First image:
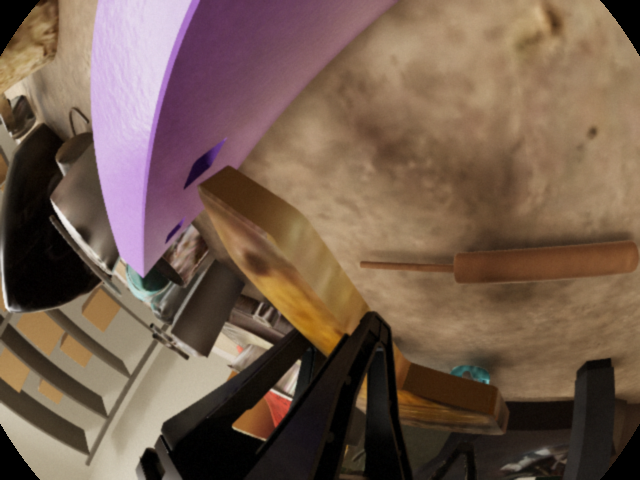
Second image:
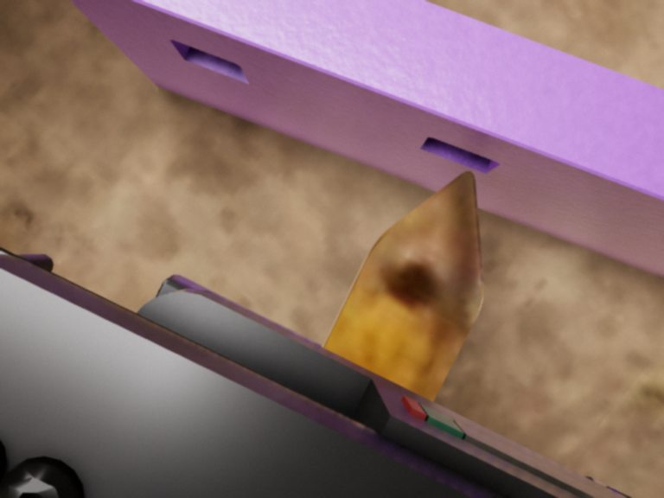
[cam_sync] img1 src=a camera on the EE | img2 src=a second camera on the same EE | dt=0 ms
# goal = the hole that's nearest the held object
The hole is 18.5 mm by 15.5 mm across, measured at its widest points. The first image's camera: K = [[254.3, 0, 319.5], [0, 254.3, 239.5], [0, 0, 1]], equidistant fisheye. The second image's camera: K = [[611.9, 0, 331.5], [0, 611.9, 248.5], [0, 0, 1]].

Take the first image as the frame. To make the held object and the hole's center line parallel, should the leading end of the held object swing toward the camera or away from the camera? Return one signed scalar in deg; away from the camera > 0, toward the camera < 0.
0
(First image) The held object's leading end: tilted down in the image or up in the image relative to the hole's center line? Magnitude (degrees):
Up, 9 degrees
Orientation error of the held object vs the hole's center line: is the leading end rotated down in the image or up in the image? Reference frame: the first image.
Up
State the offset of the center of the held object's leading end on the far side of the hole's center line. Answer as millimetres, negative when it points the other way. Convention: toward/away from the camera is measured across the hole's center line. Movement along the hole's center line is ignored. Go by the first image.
-4.0
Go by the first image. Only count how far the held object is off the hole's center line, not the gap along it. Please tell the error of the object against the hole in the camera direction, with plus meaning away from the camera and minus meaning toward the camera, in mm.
-4.0 mm
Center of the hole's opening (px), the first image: (203, 164)
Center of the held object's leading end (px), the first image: (211, 175)
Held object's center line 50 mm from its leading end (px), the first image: (306, 290)
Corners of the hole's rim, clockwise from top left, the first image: (194, 162), (227, 136), (210, 166), (182, 191)
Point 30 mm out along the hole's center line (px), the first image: (268, 225)
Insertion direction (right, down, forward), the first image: [-0.69, -0.65, -0.32]
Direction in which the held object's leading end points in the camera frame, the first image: [-0.58, -0.76, -0.31]
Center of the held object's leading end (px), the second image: (464, 177)
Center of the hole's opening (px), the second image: (458, 155)
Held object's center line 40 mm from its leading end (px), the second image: (396, 324)
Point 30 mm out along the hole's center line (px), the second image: (416, 267)
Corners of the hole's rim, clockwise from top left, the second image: (428, 136), (501, 163), (485, 173), (420, 148)
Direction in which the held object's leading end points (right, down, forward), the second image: [0.44, -0.89, 0.14]
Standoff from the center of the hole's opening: 5.3 mm
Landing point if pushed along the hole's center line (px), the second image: (472, 158)
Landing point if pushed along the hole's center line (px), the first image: (200, 164)
